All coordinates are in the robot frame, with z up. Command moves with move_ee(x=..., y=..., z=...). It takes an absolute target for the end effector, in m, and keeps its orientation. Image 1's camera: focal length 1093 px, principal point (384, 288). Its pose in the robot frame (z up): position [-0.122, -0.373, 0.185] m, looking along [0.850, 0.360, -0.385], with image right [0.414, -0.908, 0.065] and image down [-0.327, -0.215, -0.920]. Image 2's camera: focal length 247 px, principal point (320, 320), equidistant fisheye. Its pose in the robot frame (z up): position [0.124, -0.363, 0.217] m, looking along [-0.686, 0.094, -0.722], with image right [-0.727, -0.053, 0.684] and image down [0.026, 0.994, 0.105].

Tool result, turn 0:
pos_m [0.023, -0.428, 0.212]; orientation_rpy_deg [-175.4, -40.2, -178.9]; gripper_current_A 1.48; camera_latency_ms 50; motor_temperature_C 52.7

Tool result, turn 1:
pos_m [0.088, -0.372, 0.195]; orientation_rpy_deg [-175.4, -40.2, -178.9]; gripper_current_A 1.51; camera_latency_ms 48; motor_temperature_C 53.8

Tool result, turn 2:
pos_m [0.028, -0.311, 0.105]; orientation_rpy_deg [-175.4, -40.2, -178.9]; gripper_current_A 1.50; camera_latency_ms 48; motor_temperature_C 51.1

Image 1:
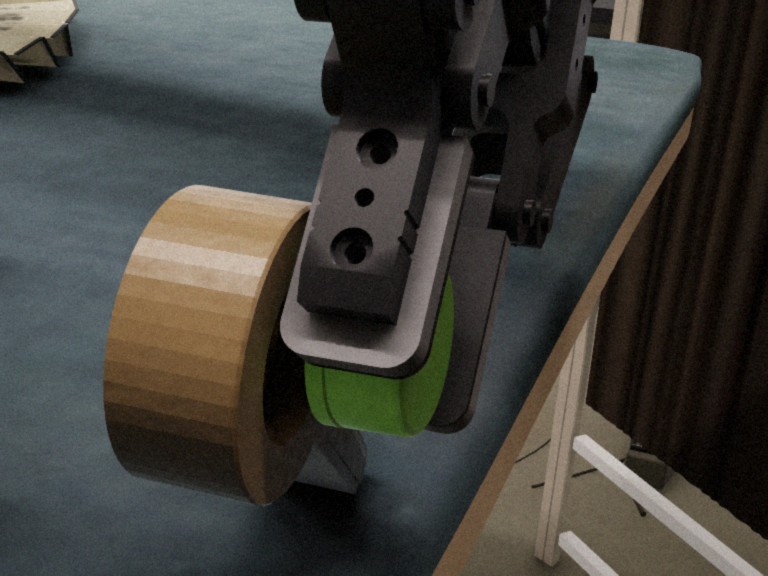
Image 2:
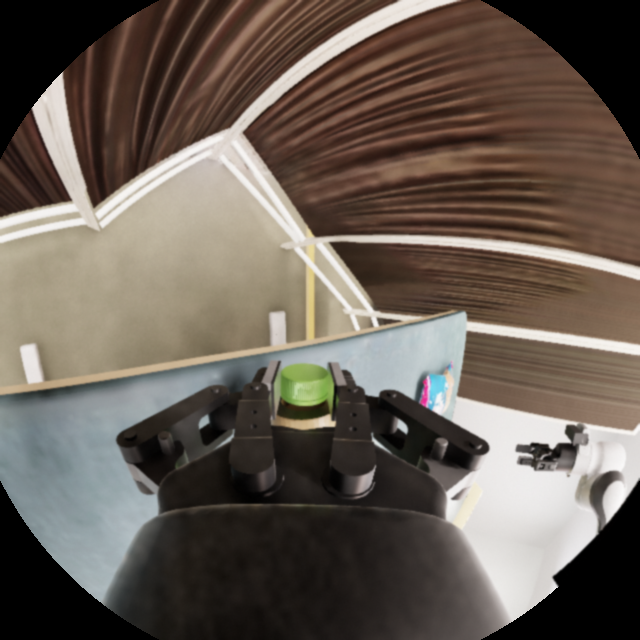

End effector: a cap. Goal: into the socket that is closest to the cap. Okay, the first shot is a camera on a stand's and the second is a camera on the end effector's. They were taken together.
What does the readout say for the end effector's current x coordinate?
0.028 m
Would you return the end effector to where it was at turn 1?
move_ee(x=0.088, y=-0.372, z=0.195)
